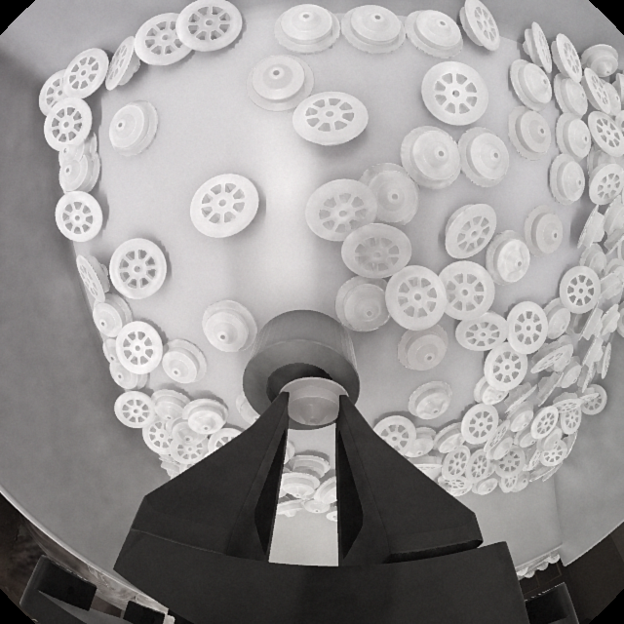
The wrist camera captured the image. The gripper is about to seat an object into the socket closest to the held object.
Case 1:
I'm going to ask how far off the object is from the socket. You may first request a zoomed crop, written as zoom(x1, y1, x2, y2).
zoom(200, 310, 380, 490)
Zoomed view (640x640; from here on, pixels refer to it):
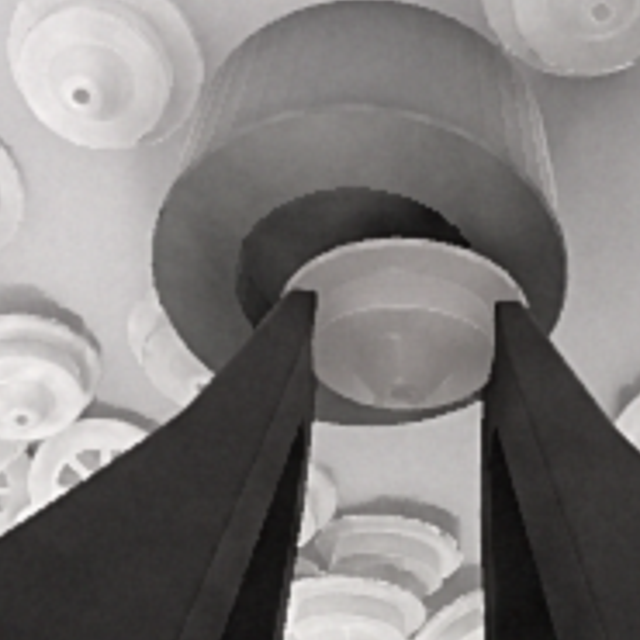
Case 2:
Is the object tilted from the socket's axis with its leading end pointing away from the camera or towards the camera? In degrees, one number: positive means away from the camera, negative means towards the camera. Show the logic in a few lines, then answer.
Leading end at (404, 310)
10 mm back along its center line: (401, 382)
If it were straight, that would be at (402, 370)
The difference has a component of 13.6 px away from the camera
At about 6.38 px/mm, that's 13.6 / 6.38 = 2.1 mm
Its tail end leans asin(2.1 / 10) = 12° that way, so its leading end points towards the camera
=> -12
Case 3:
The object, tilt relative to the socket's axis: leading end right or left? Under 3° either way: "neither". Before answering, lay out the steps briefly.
Leading end at (404, 310)
10 mm back along its center line: (401, 382)
If it were straight, that would be at (402, 370)
The difference has a component of 0.2 px left
At about 9.24 px/mm, that's 0.2 / 9.24 = 0.0 mm
Its tail end leans asin(0.0 / 10) = 0° that way
=> neither
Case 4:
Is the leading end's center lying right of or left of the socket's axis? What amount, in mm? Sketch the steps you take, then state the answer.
Leading end at (404, 310), socket at (357, 289)
Gap along the axis ≈ 3.8 mm
Pushed straight in, it lands at (404, 289)
Its miss has a component of 47.3 px right
Scale that way ≈ 8.45 px/mm
Offset = 47.3 / 8.45 = 5.6 mm
=> right, 5.6 mm
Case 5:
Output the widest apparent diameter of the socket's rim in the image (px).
248 px
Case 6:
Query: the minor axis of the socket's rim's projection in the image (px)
187 px
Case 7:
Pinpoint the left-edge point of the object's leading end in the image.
(280, 302)
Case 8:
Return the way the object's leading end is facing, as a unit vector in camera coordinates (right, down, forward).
[0.04, -0.60, 0.80]
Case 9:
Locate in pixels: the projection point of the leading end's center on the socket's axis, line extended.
(355, 310)
